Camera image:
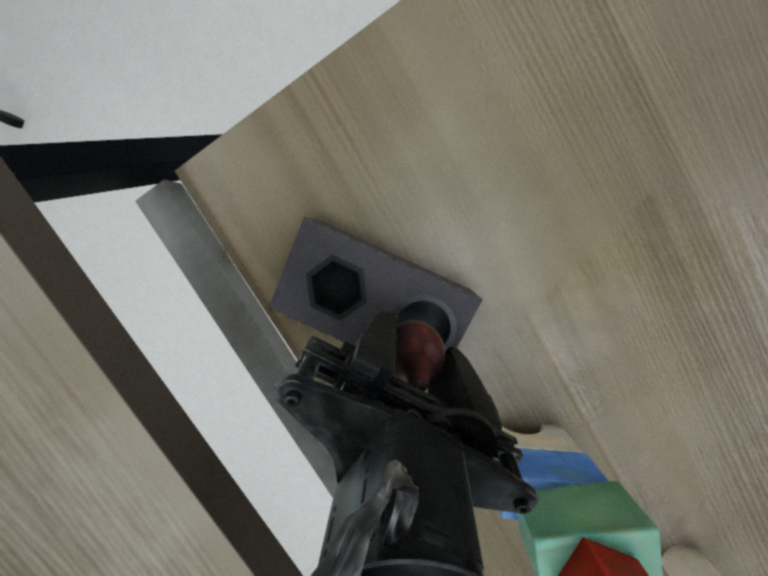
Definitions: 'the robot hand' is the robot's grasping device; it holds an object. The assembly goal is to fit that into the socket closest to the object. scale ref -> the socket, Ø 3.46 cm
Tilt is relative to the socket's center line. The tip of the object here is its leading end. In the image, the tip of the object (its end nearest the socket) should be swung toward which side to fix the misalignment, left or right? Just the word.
right
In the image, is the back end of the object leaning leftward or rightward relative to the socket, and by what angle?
Rightward, 3°
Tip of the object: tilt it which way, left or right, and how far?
3° to the right
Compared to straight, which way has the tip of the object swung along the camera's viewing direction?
Toward the camera
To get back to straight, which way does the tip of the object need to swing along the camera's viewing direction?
Away from the camera
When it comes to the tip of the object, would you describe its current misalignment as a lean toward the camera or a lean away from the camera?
Toward
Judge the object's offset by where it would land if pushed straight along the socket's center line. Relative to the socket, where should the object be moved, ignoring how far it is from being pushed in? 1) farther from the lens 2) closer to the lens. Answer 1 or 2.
2
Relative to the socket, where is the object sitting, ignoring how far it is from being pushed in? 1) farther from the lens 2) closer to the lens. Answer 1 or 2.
1
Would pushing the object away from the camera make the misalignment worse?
Yes
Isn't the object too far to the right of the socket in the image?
No
